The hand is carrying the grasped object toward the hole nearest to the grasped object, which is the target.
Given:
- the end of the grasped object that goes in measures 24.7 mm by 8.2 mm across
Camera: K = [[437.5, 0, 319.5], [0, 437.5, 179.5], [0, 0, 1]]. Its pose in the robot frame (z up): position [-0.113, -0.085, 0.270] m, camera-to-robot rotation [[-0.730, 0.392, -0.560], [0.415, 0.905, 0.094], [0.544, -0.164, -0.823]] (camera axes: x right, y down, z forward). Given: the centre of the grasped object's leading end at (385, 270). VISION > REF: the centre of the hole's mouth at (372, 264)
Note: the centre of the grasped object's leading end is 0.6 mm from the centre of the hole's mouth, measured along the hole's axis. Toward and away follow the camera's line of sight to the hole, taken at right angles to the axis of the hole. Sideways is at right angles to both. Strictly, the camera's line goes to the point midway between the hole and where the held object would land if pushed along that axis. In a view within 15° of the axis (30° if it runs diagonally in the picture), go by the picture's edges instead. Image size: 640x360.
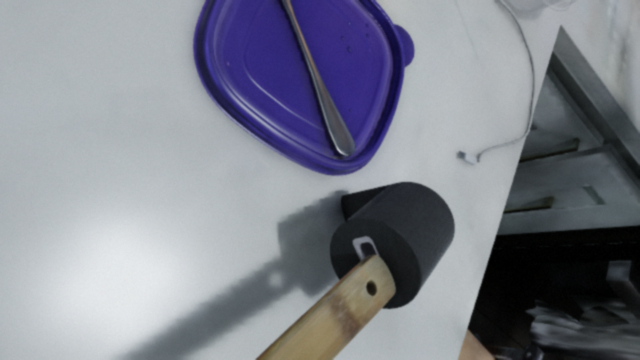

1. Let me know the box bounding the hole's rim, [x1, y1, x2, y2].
[355, 241, 390, 287]
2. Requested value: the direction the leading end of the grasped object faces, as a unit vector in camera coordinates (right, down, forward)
[0.62, -0.35, 0.70]
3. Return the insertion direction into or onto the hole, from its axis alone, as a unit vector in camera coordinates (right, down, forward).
[0.53, -0.32, 0.78]
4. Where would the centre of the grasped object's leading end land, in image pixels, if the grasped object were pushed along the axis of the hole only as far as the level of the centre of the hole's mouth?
(385, 269)
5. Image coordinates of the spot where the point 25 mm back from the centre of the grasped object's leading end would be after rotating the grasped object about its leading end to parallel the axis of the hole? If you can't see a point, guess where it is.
(364, 294)
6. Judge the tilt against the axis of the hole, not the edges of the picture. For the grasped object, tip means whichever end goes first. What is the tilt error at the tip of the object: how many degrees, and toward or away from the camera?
6° toward the camera
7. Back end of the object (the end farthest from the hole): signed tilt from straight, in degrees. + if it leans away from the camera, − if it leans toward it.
6°
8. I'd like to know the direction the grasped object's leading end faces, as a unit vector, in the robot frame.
[-0.98, 0.00, -0.18]
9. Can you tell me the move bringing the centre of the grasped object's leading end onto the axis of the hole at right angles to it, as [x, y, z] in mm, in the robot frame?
[2.0, -4.3, -6.2]
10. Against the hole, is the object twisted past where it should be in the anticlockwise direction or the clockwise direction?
anticlockwise
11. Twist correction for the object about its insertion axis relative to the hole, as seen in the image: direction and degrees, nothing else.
clockwise 5°
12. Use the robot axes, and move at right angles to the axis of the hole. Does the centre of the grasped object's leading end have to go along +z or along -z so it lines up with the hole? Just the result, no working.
-z
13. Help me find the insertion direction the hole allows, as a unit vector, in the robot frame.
[-0.95, 0.00, -0.30]
